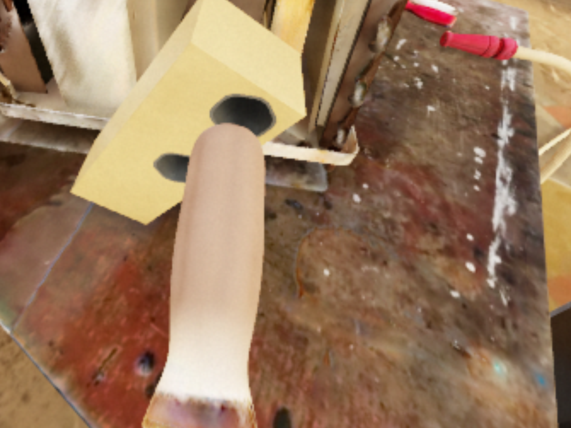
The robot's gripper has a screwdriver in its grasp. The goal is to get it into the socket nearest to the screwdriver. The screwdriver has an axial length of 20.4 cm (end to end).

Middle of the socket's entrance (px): (242, 117)
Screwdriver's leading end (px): (229, 135)
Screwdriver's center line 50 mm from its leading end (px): (219, 248)
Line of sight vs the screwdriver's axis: 55°
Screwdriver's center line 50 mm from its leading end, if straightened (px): (216, 243)
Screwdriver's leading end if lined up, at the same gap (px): (238, 162)
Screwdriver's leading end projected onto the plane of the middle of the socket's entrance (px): (234, 90)
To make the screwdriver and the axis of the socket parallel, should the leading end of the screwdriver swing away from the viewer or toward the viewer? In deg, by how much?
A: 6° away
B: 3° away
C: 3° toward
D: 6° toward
A
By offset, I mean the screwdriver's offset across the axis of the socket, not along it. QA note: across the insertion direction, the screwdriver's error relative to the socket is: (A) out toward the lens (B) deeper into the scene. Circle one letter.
A
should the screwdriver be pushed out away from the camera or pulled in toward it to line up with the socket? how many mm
pushed out away from the camera, 19.9 mm
